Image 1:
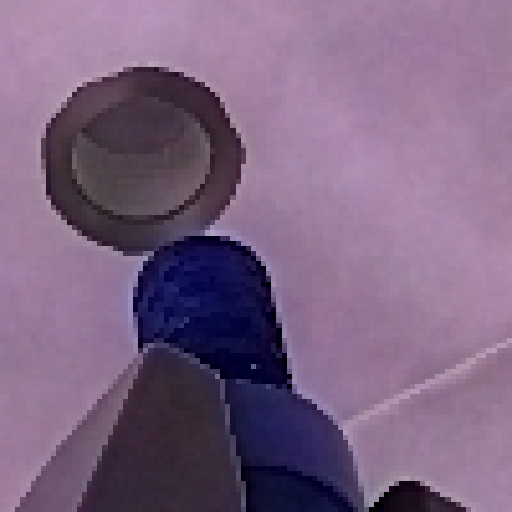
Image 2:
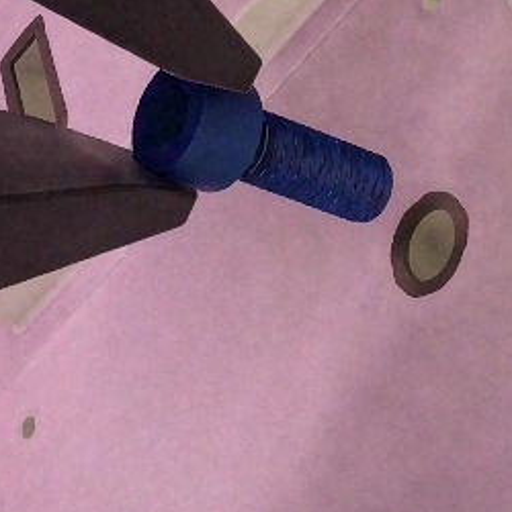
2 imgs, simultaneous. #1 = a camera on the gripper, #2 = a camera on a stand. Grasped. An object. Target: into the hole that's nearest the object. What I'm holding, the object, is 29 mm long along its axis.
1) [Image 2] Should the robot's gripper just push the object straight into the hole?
No. Move the object 3.8 mm down in the image and 1.2 mm away from the camera. Then guide it straight in.
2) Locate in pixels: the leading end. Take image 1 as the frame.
[201, 290]
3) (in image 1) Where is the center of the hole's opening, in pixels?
[141, 161]
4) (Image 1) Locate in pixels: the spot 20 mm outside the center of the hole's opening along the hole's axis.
[158, 322]
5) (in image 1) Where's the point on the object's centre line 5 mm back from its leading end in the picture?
[207, 333]
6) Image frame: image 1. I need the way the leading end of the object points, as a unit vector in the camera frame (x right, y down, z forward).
[-0.07, -0.33, 0.94]
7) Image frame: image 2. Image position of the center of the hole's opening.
[428, 243]
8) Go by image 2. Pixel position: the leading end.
[368, 189]
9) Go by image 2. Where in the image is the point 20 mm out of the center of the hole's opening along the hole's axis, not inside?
[296, 200]
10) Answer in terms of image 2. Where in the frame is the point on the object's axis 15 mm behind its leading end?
[265, 153]
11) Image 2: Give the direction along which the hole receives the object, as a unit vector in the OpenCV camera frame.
[0.74, 0.27, 0.62]
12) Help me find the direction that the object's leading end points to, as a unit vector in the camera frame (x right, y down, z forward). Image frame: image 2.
[0.74, 0.28, 0.61]
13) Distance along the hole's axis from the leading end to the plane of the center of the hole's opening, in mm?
11.9 mm
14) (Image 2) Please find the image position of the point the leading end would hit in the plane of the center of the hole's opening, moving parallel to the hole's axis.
[445, 215]
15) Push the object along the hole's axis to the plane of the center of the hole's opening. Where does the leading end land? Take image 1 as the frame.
[189, 197]
